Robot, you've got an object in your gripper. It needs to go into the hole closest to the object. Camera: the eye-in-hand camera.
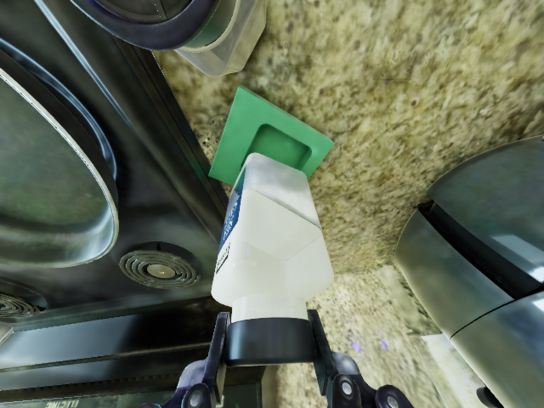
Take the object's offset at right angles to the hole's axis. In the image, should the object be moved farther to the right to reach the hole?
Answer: Yes

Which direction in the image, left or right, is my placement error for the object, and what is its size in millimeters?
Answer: Left, 12.0 mm

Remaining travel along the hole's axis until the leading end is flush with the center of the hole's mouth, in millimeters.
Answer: Unclear from this far: probably 23 to 47 mm. A closer look would settle it.

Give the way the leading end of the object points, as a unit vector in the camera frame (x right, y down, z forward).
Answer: [-0.04, -0.73, 0.69]

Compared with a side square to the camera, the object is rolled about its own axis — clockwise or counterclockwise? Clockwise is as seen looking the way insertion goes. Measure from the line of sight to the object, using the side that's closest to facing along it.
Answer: Clockwise

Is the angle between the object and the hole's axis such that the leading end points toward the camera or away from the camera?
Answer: Toward

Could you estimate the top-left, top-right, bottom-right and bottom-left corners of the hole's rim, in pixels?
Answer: (261, 119), (315, 149), (285, 193), (237, 173)

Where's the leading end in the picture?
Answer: (267, 184)

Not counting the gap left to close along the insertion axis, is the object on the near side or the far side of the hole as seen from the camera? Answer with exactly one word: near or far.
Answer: far

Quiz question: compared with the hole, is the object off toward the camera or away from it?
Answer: Away from it

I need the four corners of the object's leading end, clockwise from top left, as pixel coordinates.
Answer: (250, 149), (307, 173), (278, 209), (230, 194)

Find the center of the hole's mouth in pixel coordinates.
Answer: (274, 161)

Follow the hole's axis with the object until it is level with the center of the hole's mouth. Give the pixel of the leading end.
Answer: (266, 172)

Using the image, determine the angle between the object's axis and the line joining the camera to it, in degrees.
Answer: 40.1
